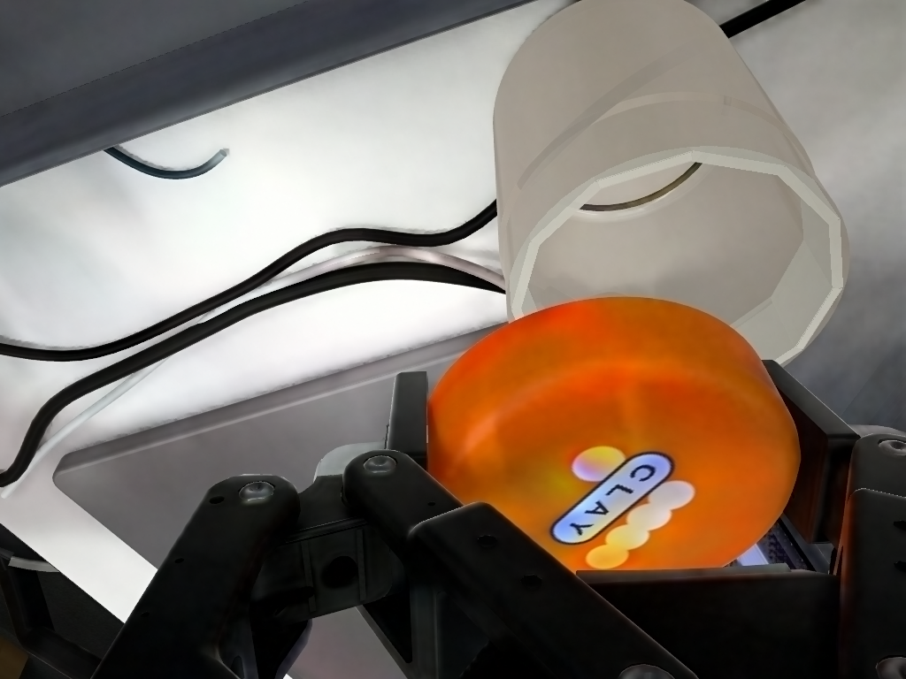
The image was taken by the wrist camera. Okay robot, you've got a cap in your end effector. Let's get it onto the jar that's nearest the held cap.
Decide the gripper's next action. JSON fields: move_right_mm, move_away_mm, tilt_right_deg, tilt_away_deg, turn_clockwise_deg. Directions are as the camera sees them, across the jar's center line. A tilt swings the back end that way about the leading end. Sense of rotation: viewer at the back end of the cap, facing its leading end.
{"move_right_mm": 21.7, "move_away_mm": -18.8, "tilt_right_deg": -4, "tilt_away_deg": 1, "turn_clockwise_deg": 0}
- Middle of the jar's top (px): (673, 298)
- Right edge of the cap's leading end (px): (770, 390)
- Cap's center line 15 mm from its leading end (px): (607, 491)
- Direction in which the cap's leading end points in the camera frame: [-0.04, -0.64, 0.77]
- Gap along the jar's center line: 14.7 mm
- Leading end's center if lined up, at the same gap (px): (689, 347)
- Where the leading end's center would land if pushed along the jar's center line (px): (585, 383)
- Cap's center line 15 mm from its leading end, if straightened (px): (602, 493)
